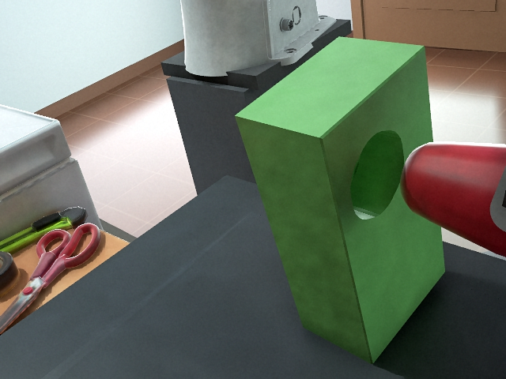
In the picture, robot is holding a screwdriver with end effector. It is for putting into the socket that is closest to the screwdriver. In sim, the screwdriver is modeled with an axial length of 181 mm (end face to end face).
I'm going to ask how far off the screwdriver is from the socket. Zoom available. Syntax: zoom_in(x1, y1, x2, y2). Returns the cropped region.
zoom_in(316, 70, 506, 260)
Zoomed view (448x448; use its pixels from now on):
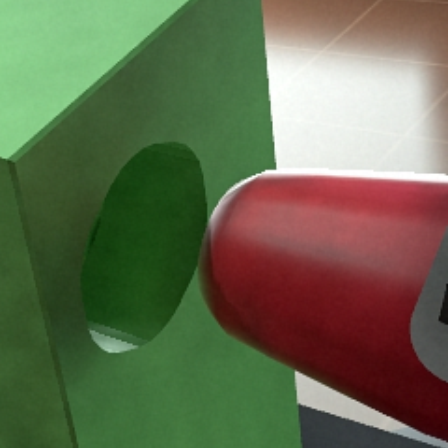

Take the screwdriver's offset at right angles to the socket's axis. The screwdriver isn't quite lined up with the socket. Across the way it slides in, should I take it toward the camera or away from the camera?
away

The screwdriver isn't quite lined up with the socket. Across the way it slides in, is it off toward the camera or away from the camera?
toward
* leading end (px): (224, 244)
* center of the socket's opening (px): (147, 248)
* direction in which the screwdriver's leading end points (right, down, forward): [-0.71, -0.24, 0.67]
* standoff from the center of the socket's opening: 10.9 mm
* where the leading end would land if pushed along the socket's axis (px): (149, 224)
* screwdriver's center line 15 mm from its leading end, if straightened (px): (340, 276)
